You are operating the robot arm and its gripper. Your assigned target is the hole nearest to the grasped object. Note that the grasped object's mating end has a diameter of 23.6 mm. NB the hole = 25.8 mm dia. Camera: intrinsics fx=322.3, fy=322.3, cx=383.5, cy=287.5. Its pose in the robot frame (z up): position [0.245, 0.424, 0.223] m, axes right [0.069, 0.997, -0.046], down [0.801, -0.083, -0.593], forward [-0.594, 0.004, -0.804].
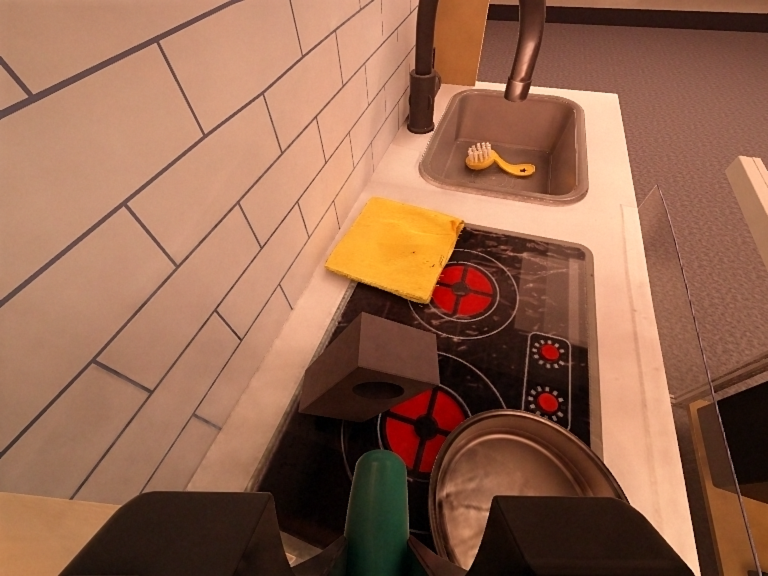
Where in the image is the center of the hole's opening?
(378, 391)
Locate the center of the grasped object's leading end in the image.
(381, 451)
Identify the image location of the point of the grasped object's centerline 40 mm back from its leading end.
(377, 566)
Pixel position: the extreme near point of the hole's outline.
(378, 381)
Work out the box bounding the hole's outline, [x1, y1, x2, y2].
[352, 381, 404, 399]
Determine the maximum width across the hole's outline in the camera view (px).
52 px
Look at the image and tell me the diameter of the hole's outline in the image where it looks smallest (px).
18 px
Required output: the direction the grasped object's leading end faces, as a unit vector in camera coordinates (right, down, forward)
[0.03, -0.75, 0.66]
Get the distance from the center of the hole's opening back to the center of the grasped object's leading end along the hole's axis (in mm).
26 mm
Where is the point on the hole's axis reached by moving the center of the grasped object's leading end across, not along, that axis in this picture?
(376, 448)
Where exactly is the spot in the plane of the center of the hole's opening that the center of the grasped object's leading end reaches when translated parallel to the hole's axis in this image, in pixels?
(382, 394)
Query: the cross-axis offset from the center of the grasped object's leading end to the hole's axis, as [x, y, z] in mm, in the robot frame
[-0.2, -1.9, 5.3]
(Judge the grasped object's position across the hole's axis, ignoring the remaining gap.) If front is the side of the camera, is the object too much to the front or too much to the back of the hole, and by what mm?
Too much to the back, 5 mm.
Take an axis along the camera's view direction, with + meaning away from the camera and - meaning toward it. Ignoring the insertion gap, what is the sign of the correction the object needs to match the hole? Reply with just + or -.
-
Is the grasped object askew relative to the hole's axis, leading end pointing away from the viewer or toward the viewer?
Away
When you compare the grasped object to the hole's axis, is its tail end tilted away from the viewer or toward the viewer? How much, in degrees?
Toward, 5.1°
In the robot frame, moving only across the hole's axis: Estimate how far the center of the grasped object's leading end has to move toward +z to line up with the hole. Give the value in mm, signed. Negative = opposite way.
5
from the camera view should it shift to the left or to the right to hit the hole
to the left
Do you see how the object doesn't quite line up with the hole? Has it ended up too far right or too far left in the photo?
It's ended up too far right.
